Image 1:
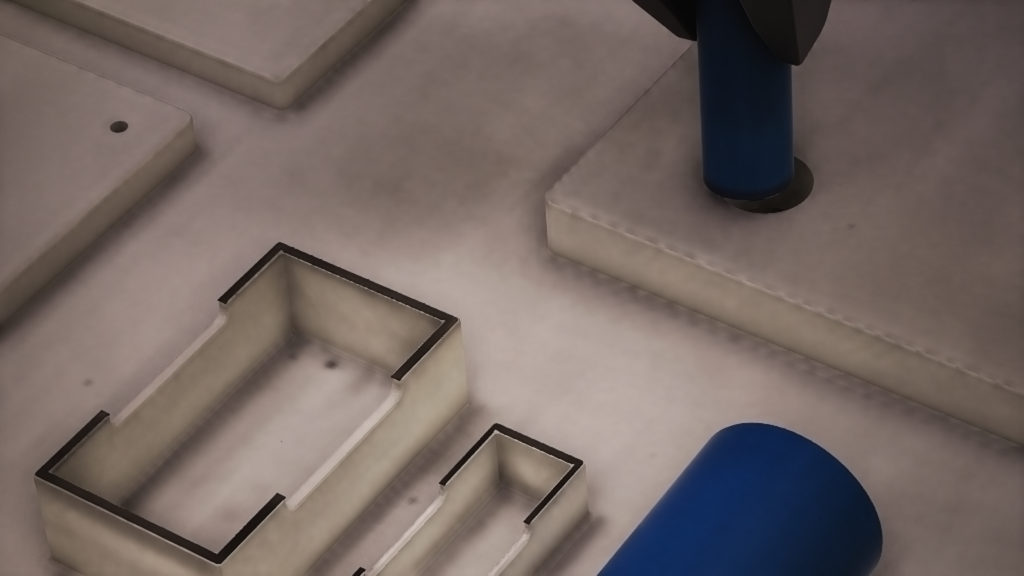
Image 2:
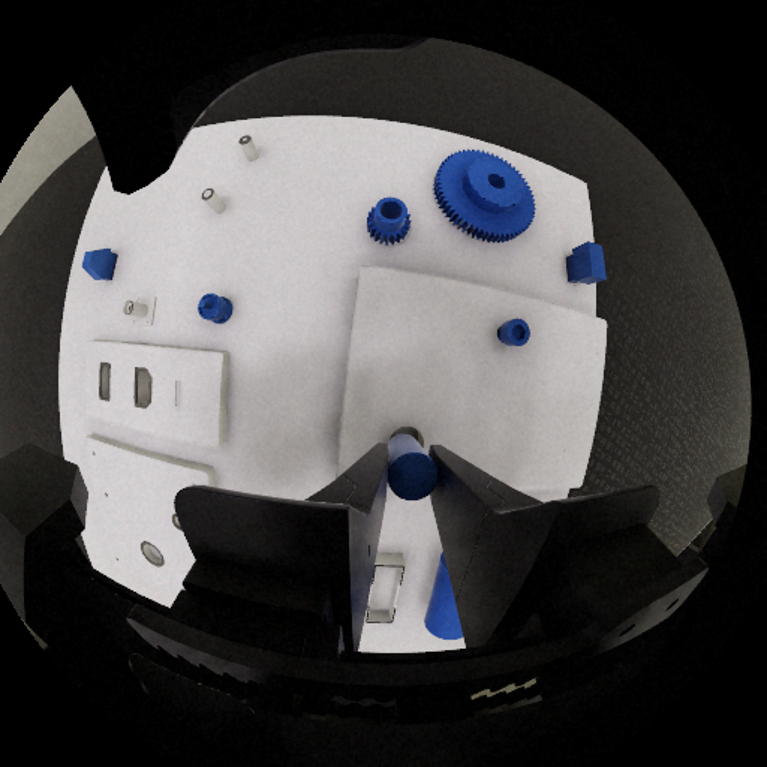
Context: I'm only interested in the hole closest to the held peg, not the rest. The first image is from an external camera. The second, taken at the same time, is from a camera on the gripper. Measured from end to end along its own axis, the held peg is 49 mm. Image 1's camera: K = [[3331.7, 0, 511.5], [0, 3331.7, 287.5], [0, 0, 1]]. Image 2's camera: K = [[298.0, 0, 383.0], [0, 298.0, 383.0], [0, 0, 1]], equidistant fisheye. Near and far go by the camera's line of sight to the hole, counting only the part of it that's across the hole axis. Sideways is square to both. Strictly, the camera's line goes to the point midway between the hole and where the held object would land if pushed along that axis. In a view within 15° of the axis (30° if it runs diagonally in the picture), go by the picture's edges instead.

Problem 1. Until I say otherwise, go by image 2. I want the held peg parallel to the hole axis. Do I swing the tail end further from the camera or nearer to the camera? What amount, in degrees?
8° further
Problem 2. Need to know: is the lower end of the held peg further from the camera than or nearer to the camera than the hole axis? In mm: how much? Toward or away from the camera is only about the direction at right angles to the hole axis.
1 mm further
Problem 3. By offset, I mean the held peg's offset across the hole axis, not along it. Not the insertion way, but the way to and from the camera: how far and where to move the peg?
1 mm closer to the camera
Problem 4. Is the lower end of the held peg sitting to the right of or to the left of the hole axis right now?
Left
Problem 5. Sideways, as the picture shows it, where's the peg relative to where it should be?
Too far left
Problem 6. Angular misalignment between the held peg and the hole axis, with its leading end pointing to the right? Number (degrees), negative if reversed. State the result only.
1
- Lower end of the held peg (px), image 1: (748, 177)
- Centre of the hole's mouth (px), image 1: (765, 181)
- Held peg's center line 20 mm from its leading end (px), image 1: (745, 80)
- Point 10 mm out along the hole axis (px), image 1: (764, 137)
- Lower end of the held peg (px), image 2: (402, 450)
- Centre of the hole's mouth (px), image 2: (406, 443)
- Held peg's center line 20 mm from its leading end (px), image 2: (406, 458)
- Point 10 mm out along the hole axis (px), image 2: (409, 449)
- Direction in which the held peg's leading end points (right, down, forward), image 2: [0.00, 0.05, 1.00]
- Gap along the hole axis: 2 mm
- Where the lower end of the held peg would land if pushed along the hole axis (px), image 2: (402, 449)
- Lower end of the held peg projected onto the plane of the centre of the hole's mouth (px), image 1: (748, 186)
